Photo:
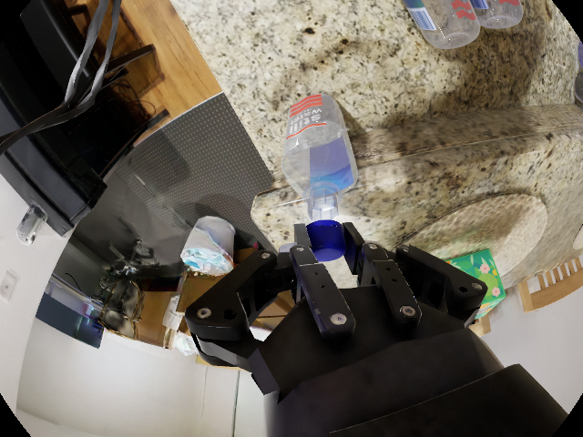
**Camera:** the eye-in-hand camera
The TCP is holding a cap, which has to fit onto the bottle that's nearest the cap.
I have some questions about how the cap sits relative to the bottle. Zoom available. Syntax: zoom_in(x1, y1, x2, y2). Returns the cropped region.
zoom_in(280, 170, 380, 270)
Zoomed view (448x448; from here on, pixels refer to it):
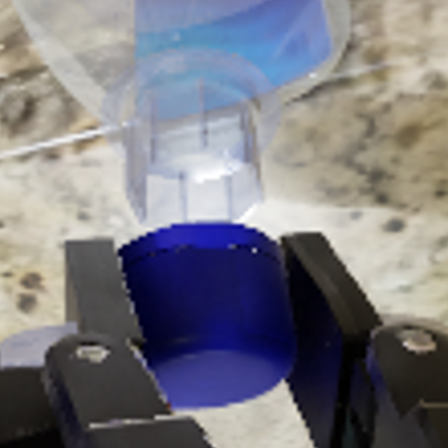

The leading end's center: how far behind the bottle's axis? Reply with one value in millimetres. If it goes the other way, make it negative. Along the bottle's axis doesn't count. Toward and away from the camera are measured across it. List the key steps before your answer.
Leading end at (194, 266), bottle at (194, 196)
Gap along the axis ≈ 12.7 mm
Pushed straight on, it lands at (191, 207)
Its miss has a component of 11.1 px away from the viewer
Scale that way ≈ 3.89 px/mm
Offset = 11.1 / 3.89 = 2.9 mm
So: 2.9

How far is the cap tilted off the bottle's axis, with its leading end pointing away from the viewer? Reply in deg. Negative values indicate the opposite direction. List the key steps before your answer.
Leading end at (194, 266)
20 mm back along its center line: (206, 379)
If it were straight, that would be at (198, 370)
The difference has a component of 11.1 px away from the viewer
At about 3.43 px/mm, that's 11.1 / 3.43 = 3.2 mm
Its back end leans asin(3.2 / 20) = 9° that way, so its leading end points toward the viewer
So: -9

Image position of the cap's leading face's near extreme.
(193, 220)

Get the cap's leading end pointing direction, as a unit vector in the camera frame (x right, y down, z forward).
[-0.03, -0.85, 0.52]
